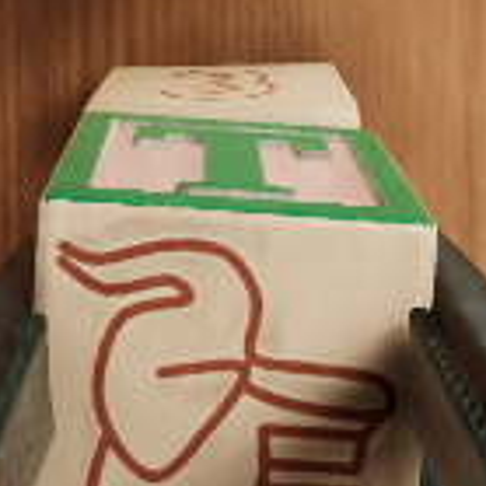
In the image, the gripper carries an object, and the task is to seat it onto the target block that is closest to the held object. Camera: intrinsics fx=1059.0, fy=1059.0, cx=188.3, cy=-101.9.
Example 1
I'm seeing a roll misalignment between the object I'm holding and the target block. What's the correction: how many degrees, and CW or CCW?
5° CCW

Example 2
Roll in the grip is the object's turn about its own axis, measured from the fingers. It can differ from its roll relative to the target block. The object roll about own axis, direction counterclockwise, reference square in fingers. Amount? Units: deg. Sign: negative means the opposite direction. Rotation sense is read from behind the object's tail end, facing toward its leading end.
-6

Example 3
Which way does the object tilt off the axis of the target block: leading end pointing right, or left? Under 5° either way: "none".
none

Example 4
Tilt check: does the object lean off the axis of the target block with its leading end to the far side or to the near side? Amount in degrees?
1° to the near side
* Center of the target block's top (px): (222, 247)
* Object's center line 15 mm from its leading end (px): (222, 328)
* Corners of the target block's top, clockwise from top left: (78, 110), (362, 105), (369, 385), (84, 387)
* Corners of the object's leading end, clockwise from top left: (83, 108), (375, 128), (355, 422), (64, 401)
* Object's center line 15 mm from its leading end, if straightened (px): (218, 325)
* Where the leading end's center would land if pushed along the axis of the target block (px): (219, 246)
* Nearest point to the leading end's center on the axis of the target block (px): (222, 266)
